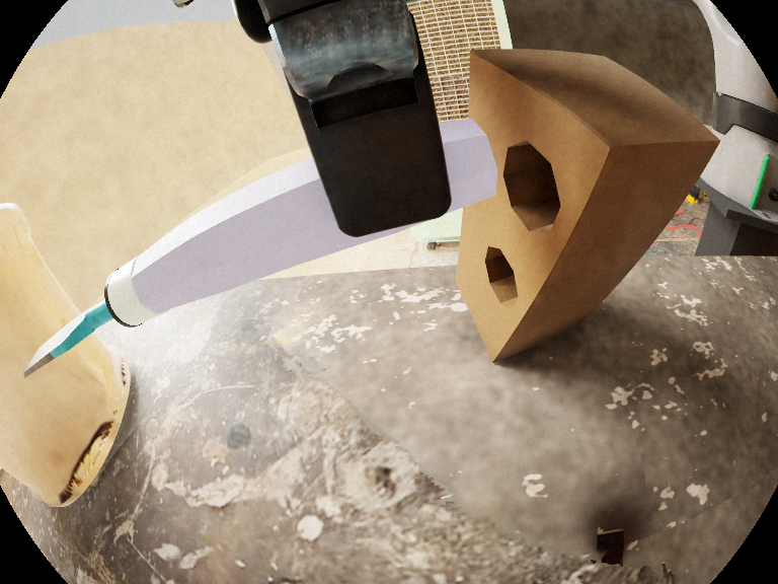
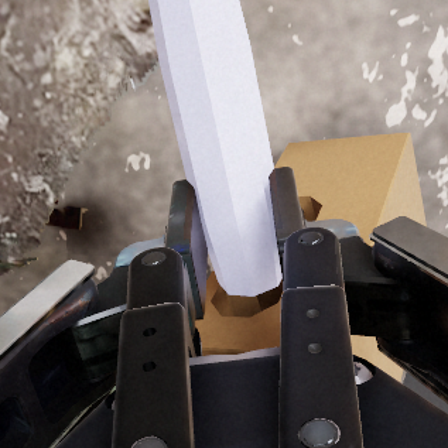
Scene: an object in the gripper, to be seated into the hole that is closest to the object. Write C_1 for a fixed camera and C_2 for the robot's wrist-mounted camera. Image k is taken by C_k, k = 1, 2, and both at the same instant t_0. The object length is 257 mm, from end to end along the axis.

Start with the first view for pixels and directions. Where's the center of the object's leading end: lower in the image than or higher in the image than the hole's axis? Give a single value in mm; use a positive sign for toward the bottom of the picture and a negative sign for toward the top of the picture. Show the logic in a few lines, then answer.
Leading end at (479, 159), hole at (528, 188)
Gap along the axis ≈ 11.4 mm
Pushed straight in, it lands at (518, 151)
Its miss has a component of 38.1 px toward the top of the picture
Scale that way ≈ 3.97 px/mm
Offset = 38.1 / 3.97 = 9.6 mm
Answer: -9.6

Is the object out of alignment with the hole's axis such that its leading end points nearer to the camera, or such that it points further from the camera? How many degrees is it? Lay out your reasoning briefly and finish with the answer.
Leading end at (479, 159)
50 mm back along its center line: (278, 223)
If it were straight, that would be at (270, 221)
The difference has a component of 5.8 px further from the camera
At about 1.09 px/mm, that's 5.8 / 1.09 = 5.3 mm
Its rear end leans asin(5.3 / 50) = 6° that way, so its leading end points nearer to the camera
Answer: Nearer, 6°

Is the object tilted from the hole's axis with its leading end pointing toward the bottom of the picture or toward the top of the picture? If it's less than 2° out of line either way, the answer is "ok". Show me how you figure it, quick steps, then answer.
Leading end at (479, 159)
50 mm back along its center line: (278, 223)
If it were straight, that would be at (270, 221)
The difference has a component of 2.8 px toward the bottom of the picture
At about 4.24 px/mm, that's 2.8 / 4.24 = 0.7 mm
Its rear end leans asin(0.7 / 50) = 1° that way, so its leading end points toward the top of the picture
Answer: ok
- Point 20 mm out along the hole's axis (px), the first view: (458, 206)
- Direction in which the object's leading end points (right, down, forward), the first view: [0.95, -0.30, -0.07]
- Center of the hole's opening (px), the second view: (248, 292)
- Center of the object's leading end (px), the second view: (252, 277)
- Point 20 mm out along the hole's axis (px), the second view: (230, 240)
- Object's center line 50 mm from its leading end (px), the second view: (218, 117)
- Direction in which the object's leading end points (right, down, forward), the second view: [0.19, 0.86, 0.46]
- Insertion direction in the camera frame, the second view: [0.28, 0.82, 0.50]
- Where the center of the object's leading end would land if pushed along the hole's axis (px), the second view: (262, 306)

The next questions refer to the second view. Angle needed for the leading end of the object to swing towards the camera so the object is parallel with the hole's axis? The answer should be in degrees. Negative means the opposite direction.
-2

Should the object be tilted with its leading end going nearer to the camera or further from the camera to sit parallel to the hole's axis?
Further

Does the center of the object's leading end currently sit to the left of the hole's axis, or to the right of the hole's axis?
Right
